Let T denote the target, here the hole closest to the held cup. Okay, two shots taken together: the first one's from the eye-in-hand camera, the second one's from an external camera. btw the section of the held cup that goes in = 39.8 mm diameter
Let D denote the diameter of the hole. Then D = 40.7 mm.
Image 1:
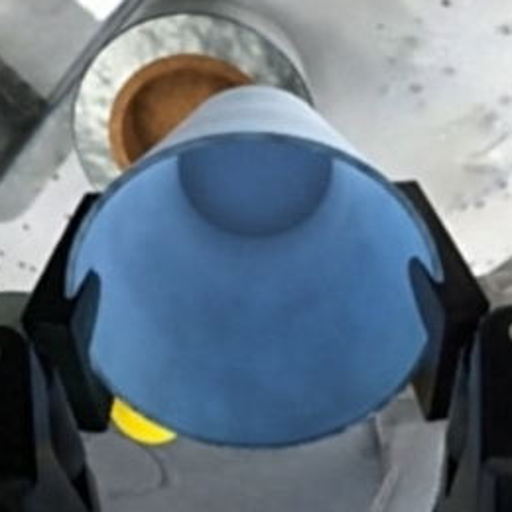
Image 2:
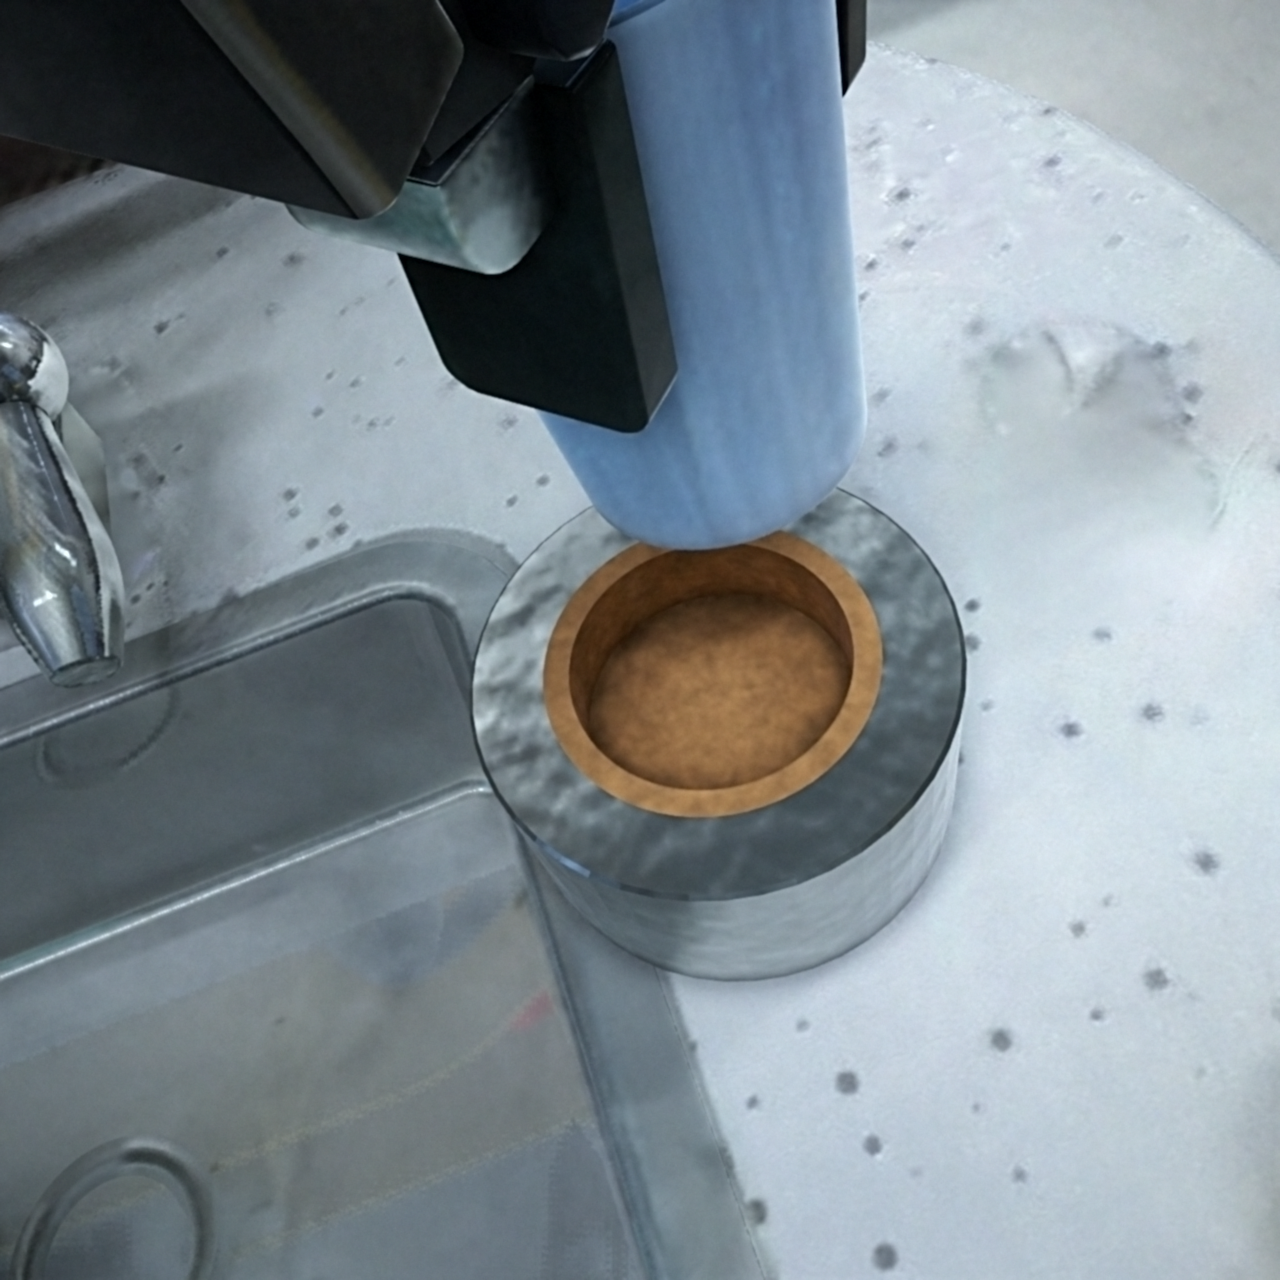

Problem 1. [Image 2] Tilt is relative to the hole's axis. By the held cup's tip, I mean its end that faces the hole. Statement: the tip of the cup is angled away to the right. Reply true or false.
true

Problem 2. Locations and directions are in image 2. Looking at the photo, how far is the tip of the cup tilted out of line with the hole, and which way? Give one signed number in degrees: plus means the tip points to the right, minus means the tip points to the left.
5.8°

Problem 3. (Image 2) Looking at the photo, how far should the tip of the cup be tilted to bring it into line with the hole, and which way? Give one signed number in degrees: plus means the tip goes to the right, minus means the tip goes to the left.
-5.8°

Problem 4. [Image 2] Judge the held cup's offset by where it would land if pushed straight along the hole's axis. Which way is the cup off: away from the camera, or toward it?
away

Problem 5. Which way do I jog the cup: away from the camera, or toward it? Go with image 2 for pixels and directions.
toward

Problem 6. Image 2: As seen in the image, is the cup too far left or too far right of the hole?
Too far right

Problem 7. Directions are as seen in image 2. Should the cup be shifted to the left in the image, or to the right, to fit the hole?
It should be shifted to the left.

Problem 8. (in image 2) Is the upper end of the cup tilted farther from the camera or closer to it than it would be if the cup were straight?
farther

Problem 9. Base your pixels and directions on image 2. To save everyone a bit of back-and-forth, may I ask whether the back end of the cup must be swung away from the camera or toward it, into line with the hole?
Toward

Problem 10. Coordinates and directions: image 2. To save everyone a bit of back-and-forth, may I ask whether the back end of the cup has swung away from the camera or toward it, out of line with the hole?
Away
